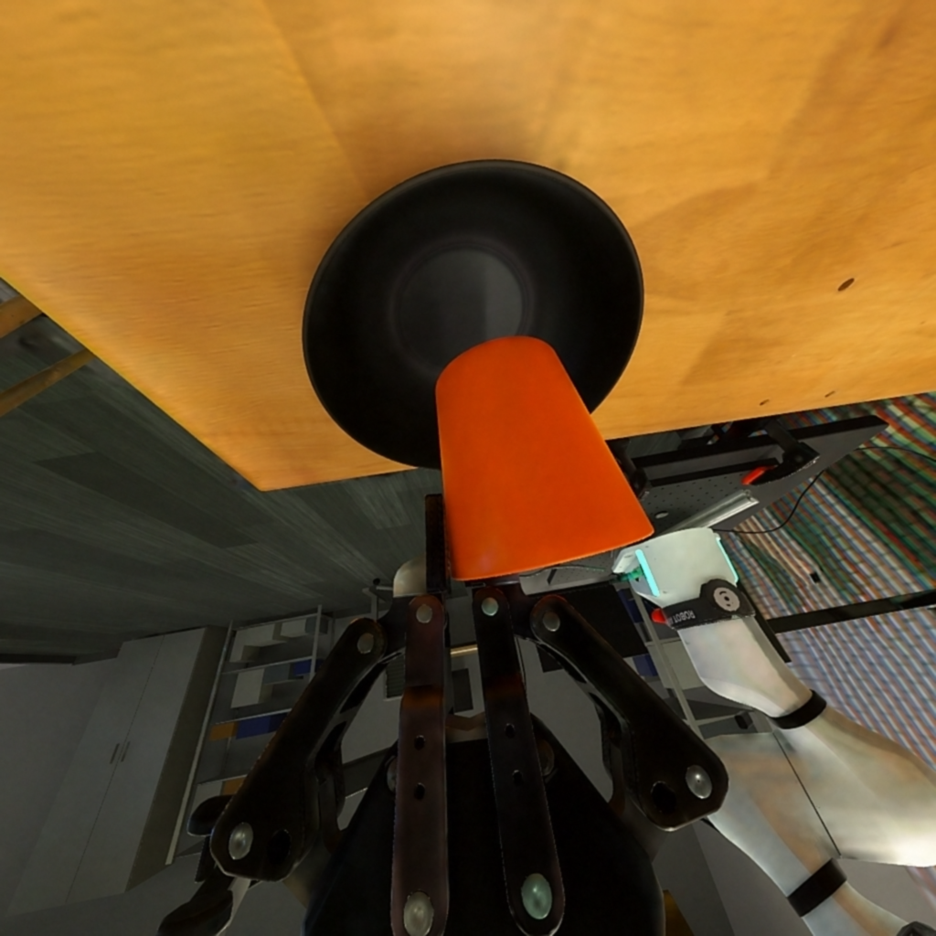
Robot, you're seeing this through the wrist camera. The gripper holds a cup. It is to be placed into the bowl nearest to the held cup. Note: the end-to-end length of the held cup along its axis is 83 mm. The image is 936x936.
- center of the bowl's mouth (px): [479, 381]
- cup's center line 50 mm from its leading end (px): [523, 475]
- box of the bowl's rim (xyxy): [308, 168, 639, 469]
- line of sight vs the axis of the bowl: 41°
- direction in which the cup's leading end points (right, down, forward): [-0.24, -0.94, 0.24]
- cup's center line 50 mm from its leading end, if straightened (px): [519, 459]
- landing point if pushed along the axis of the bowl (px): [487, 353]
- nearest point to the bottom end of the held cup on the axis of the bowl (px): [484, 402]

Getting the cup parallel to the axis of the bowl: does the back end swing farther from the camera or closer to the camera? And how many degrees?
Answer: closer, 20°

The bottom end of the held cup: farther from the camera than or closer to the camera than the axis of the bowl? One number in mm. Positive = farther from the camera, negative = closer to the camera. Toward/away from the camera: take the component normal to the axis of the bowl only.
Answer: -15
